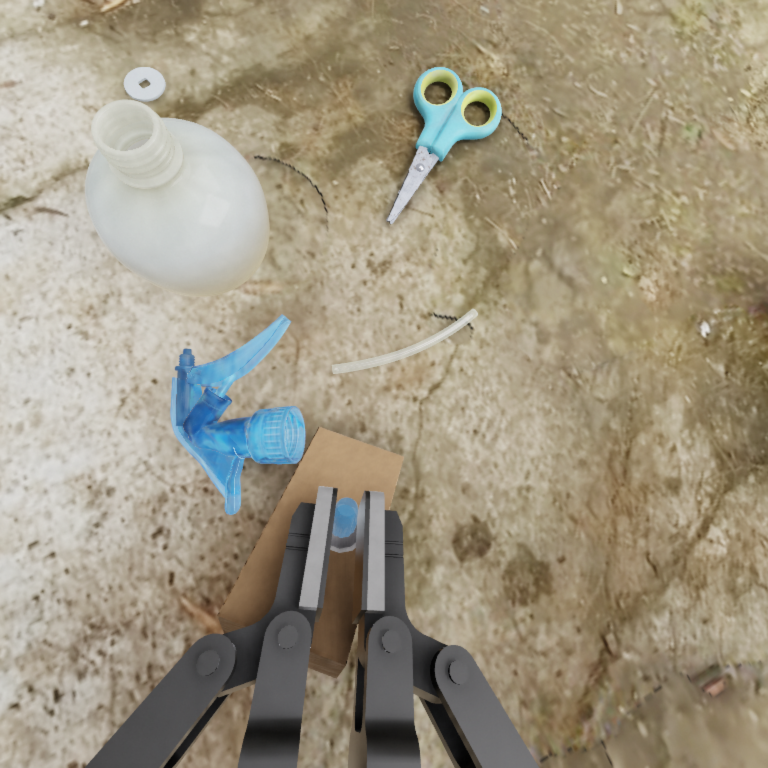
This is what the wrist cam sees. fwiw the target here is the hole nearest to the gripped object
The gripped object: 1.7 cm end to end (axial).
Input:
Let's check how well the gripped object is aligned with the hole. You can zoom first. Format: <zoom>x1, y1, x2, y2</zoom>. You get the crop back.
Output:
<zoom>280, 470, 380, 570</zoom>
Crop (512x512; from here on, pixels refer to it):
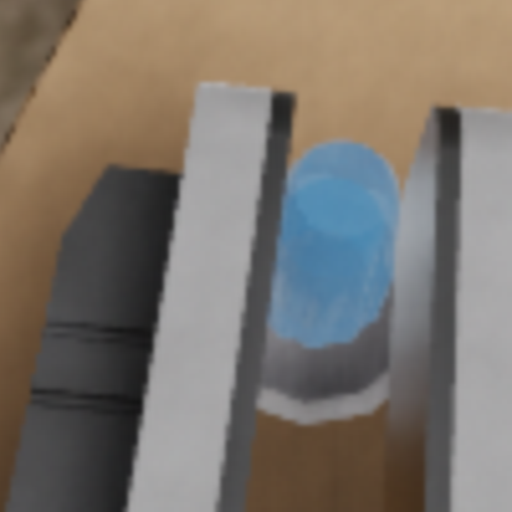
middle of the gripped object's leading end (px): [318, 278]
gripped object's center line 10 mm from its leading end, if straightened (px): [335, 219]
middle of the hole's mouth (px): [314, 293]
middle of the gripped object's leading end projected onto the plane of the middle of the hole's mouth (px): [313, 296]
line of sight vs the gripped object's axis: 22°

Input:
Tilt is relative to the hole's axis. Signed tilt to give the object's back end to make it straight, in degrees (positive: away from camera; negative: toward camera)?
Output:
+4°
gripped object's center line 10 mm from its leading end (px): [333, 227]
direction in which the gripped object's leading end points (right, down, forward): [-0.19, 0.66, 0.73]
